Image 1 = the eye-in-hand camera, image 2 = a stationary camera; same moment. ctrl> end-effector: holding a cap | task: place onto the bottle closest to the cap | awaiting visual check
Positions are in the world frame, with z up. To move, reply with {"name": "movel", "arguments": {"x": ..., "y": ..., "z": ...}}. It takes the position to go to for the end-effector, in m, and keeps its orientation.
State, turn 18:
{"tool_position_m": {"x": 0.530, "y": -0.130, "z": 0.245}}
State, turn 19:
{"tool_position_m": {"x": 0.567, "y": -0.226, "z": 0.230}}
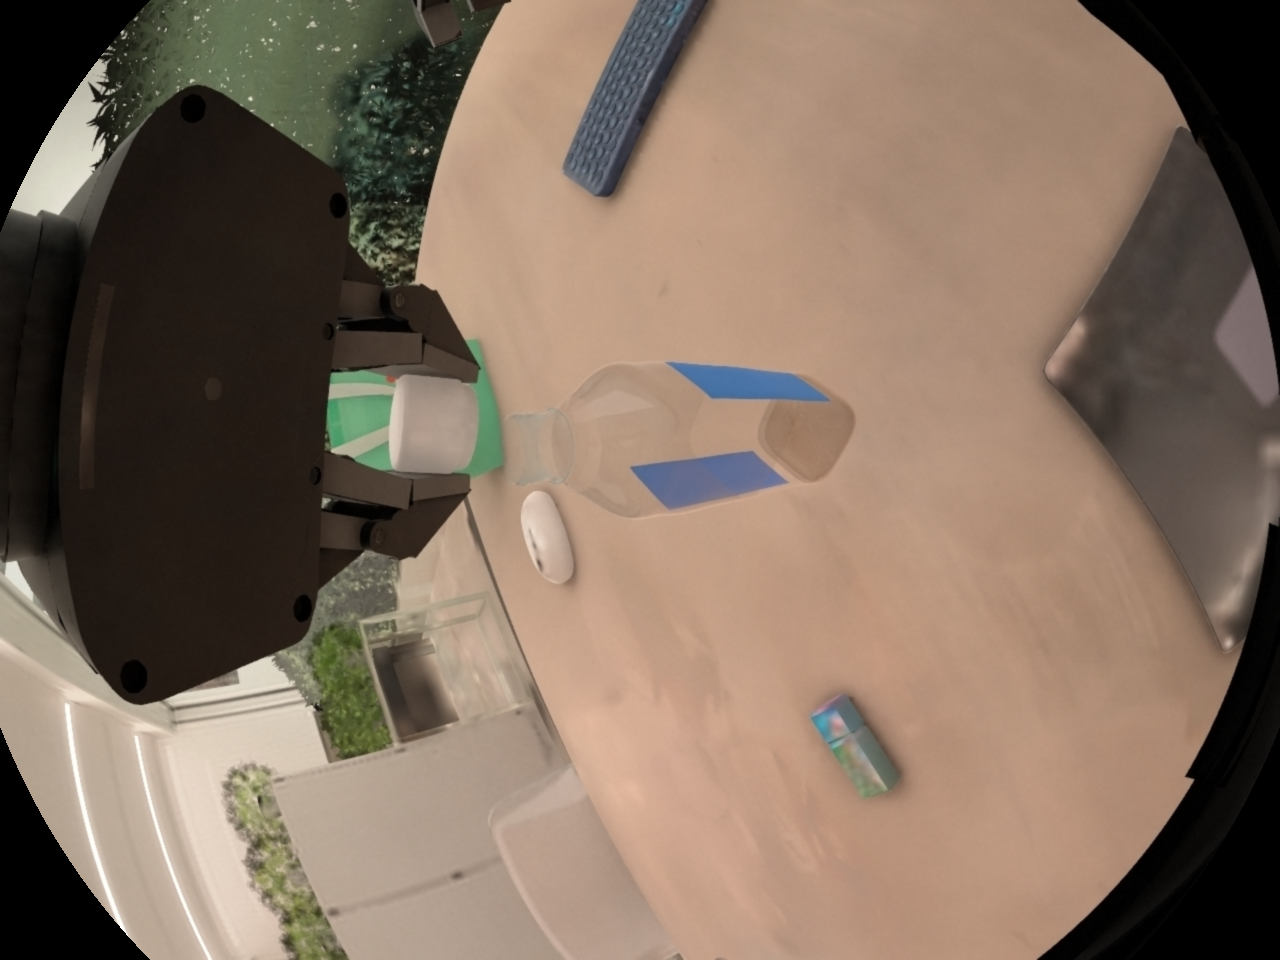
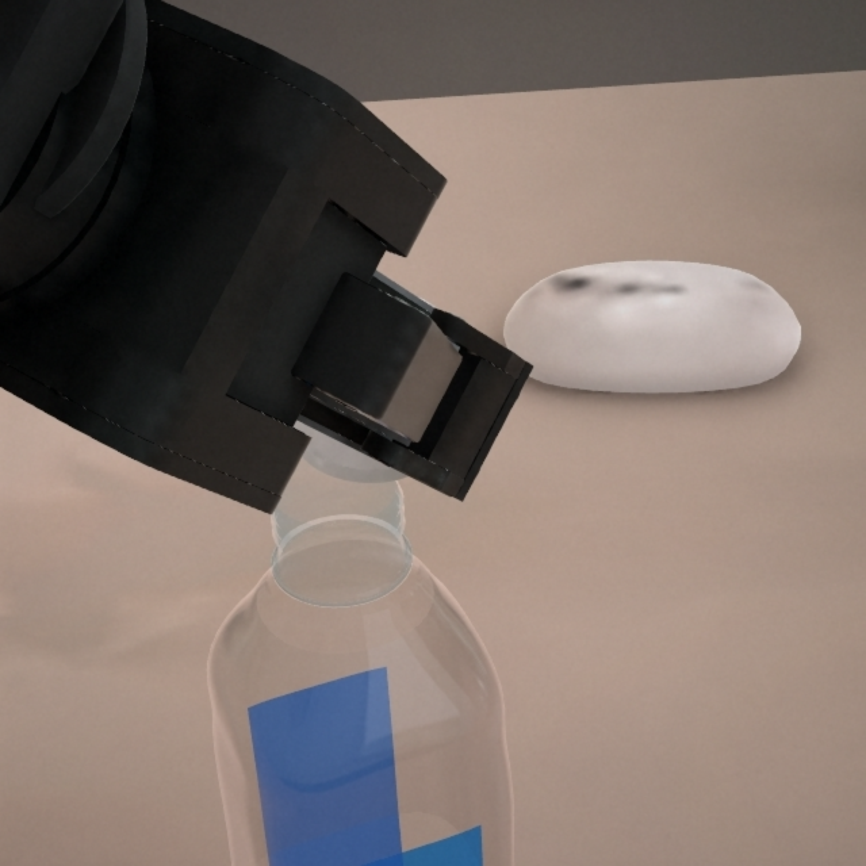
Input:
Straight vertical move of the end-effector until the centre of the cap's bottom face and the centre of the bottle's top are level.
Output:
{"name": "movel", "arguments": {"x": 0.567, "y": -0.226, "z": 0.212}}
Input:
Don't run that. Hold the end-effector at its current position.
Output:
{"name": "movel", "arguments": {"x": 0.567, "y": -0.226, "z": 0.230}}
